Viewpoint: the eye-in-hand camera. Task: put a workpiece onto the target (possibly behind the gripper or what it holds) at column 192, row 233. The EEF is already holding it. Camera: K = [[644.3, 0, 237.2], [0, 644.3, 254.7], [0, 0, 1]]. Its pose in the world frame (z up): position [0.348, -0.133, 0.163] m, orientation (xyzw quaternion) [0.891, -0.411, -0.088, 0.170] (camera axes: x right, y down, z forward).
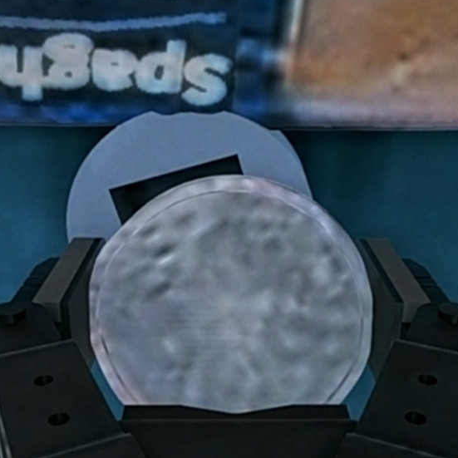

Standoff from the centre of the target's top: 15.2 mm
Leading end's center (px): [230, 312]
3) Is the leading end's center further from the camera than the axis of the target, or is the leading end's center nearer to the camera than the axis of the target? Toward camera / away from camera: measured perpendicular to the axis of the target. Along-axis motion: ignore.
Further
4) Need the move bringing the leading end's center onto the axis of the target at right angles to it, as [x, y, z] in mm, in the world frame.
[3.9, 15.6, 0.0]
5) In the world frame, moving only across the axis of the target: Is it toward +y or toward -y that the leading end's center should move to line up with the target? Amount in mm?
+y, 15.6 mm
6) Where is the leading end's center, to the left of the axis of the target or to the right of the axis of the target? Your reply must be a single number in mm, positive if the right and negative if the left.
+11.1
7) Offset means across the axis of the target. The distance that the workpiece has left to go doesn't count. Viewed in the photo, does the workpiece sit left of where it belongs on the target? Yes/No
No
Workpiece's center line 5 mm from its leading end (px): [230, 319]
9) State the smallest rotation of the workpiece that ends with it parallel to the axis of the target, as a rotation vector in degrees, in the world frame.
[6, -10, 0]
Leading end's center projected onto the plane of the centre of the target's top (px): [231, 283]
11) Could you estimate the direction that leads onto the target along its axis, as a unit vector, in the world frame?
[0.00, 0.00, -1.00]
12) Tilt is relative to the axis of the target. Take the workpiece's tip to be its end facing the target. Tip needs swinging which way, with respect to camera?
Toward the camera.
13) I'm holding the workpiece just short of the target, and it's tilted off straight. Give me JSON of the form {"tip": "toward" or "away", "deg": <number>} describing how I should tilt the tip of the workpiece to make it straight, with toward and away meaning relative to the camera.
{"tip": "toward", "deg": 11}
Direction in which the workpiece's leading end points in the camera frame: [-0.02, -0.19, 0.98]
